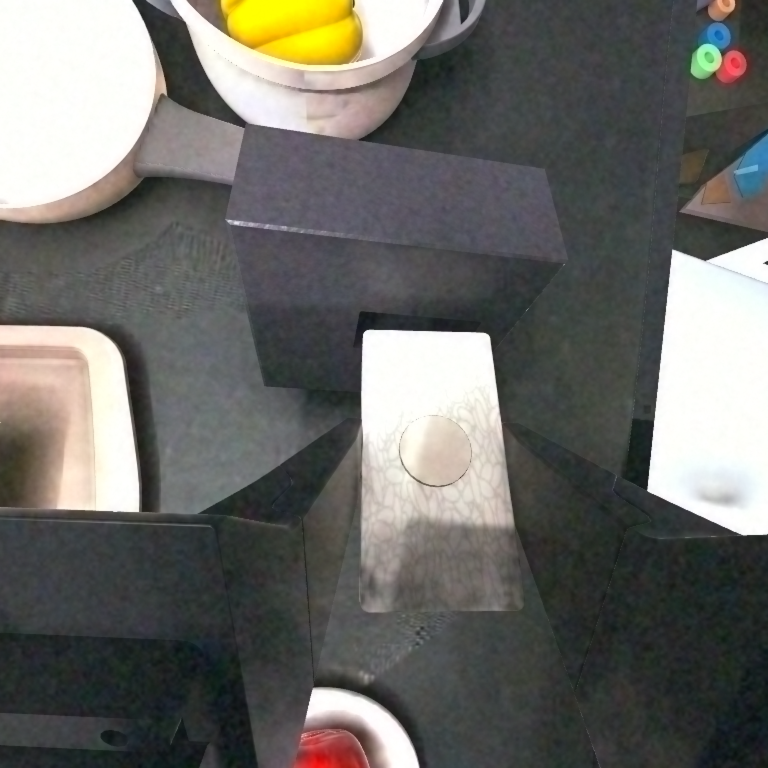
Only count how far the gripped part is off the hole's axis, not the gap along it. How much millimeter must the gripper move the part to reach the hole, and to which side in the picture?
2.3 mm to the left
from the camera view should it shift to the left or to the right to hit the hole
to the left
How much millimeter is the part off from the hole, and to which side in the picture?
2.3 mm to the right
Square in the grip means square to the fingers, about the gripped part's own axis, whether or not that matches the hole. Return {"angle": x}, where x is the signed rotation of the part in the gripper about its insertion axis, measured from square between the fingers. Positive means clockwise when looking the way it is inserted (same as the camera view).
{"angle": 4}
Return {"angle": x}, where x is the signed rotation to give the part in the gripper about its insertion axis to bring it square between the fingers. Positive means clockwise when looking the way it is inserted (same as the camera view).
{"angle": -4}
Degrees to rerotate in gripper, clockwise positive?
-4°
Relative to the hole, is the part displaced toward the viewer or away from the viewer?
Toward the viewer
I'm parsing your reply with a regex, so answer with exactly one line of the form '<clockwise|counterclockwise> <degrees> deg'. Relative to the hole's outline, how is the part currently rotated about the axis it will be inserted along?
counterclockwise 5 deg
